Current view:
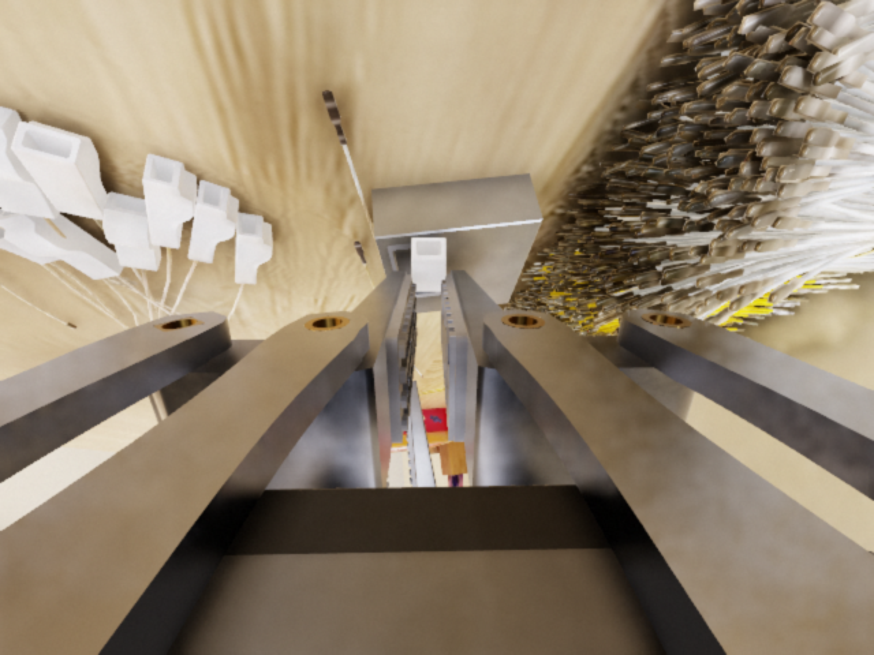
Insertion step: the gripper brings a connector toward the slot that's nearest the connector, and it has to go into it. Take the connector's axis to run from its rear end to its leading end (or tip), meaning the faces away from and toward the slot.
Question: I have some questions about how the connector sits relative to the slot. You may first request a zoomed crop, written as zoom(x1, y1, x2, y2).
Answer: zoom(360, 80, 590, 310)
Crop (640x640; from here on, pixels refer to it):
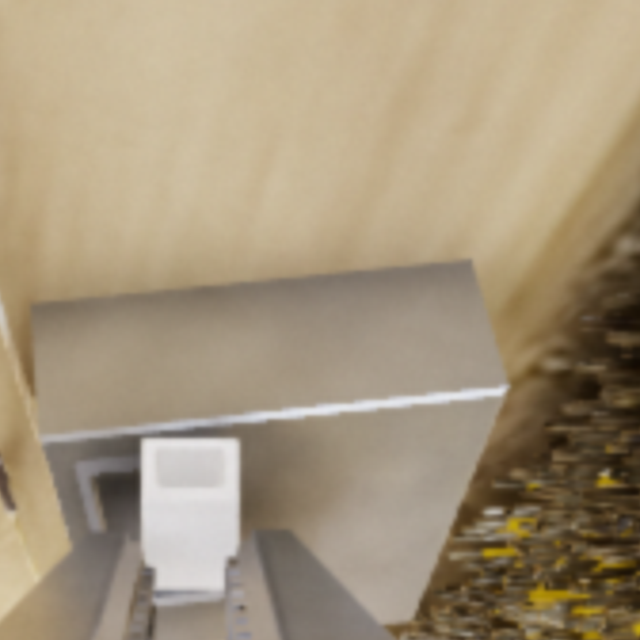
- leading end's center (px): (189, 494)
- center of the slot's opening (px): (159, 540)
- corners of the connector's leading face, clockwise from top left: (141, 436), (238, 436), (228, 540), (151, 540)
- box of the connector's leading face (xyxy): [141, 436, 238, 540]
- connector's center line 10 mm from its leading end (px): (190, 576)
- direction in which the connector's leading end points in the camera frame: [-0.01, -0.97, 0.24]
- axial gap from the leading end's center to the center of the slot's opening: 3 mm
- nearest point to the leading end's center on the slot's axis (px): (161, 557)
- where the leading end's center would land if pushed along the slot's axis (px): (187, 475)
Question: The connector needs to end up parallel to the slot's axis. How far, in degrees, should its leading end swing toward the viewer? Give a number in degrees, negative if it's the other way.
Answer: -8
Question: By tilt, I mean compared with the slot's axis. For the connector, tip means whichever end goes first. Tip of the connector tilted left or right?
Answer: Right
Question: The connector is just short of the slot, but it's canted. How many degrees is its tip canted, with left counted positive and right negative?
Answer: -6°
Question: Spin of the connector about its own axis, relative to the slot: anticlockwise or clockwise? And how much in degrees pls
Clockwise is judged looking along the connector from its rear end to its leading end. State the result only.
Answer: clockwise, 2 degrees
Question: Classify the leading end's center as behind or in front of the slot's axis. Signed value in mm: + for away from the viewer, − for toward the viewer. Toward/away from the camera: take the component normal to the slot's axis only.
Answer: -13
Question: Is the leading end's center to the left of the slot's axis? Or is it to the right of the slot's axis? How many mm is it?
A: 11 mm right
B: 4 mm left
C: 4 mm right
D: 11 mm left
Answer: C
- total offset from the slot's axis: 14 mm
